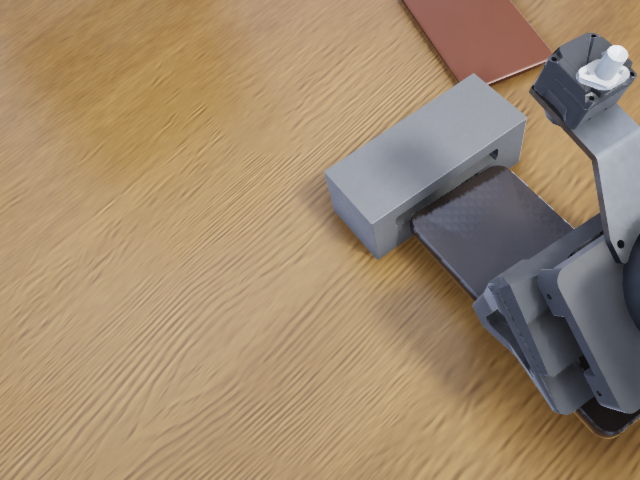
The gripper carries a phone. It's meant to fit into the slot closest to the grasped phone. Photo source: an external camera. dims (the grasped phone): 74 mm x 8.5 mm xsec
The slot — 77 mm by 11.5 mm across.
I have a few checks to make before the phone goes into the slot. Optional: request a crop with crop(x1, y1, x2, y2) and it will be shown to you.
crop(360, 90, 550, 280)
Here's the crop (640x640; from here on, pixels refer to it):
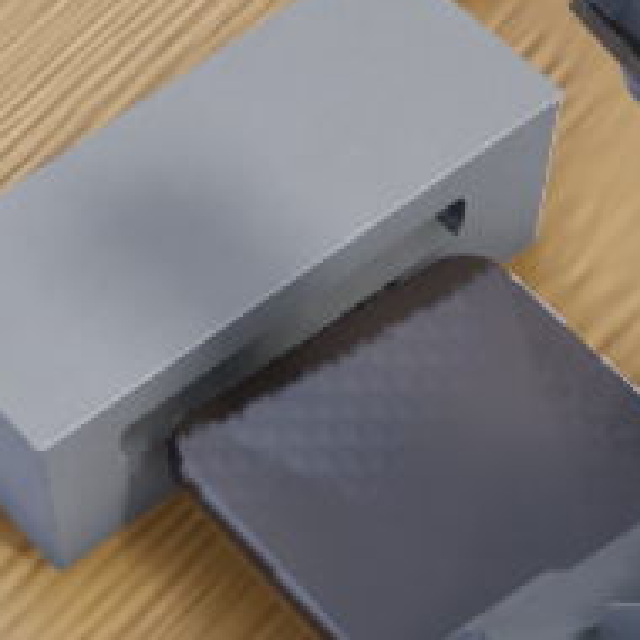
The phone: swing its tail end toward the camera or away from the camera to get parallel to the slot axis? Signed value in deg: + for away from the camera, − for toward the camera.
-0.7
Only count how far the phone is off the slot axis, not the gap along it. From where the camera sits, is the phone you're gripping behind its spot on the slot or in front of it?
Behind
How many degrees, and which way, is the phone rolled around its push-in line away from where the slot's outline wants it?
6.4° clockwise.
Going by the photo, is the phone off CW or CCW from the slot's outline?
It's off 6.4° CW.
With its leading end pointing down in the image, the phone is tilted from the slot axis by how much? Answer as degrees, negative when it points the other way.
-0.7
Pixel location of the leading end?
[311, 343]
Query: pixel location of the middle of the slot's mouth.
[295, 329]
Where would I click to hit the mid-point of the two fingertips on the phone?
[582, 633]
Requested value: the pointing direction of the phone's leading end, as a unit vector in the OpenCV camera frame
[-0.55, -0.69, 0.47]
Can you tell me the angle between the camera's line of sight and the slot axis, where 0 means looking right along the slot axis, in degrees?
65.1°
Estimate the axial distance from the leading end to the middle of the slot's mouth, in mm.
1.8 mm
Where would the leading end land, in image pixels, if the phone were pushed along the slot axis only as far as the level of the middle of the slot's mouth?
[305, 337]
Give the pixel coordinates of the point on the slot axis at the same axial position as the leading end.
[302, 335]
